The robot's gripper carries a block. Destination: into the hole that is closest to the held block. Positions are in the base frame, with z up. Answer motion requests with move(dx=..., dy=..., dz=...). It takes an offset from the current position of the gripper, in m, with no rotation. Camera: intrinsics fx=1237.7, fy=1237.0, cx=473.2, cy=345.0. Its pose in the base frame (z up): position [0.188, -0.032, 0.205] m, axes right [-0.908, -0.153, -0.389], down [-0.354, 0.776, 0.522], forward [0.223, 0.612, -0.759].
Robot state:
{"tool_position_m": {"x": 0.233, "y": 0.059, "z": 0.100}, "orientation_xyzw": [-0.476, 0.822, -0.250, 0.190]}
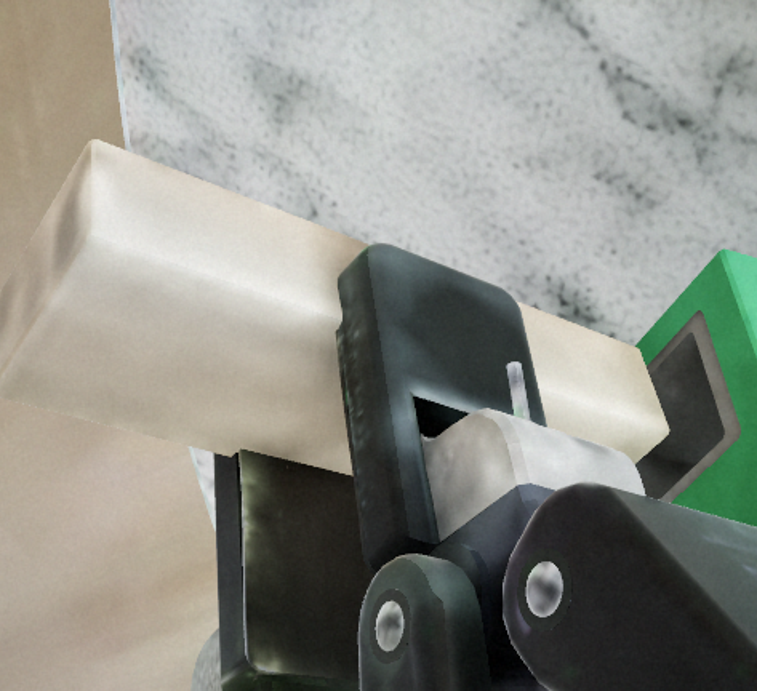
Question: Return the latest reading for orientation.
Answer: [-0.476, 0.822, -0.250, 0.190]

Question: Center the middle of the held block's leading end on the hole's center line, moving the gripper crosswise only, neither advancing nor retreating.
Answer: move(dx=0.000, dy=-0.002, dz=-0.001)
